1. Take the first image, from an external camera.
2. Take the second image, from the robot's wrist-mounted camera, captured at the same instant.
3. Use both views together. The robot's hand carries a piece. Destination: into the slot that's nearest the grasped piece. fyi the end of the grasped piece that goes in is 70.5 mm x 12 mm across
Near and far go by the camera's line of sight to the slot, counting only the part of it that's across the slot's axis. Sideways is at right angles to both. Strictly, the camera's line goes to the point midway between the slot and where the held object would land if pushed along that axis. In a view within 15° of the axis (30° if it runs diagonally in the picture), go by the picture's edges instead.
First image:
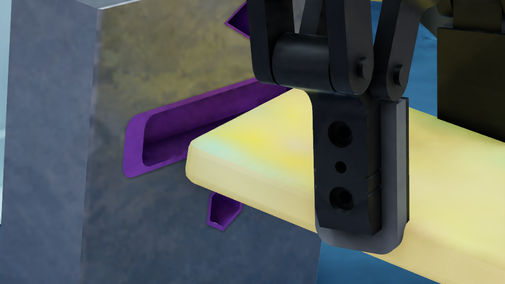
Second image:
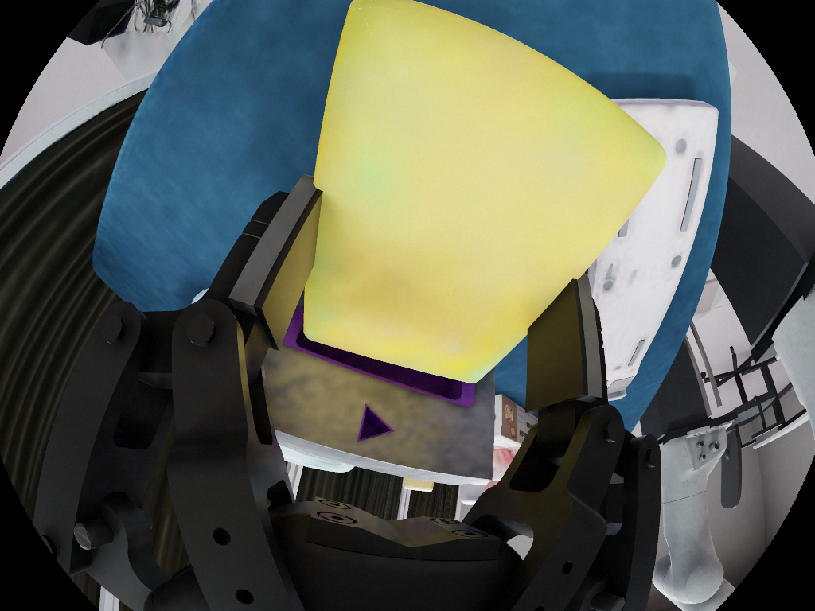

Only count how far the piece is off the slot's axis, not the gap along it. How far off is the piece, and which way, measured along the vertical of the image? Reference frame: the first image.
1 mm toward the bottom
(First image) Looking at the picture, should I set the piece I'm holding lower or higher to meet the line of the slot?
higher
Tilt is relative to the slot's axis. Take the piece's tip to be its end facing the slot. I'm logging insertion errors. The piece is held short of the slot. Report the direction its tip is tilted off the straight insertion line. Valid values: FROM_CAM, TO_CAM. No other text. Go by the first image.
TO_CAM
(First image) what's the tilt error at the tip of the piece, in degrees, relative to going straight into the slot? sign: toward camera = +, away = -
+9°
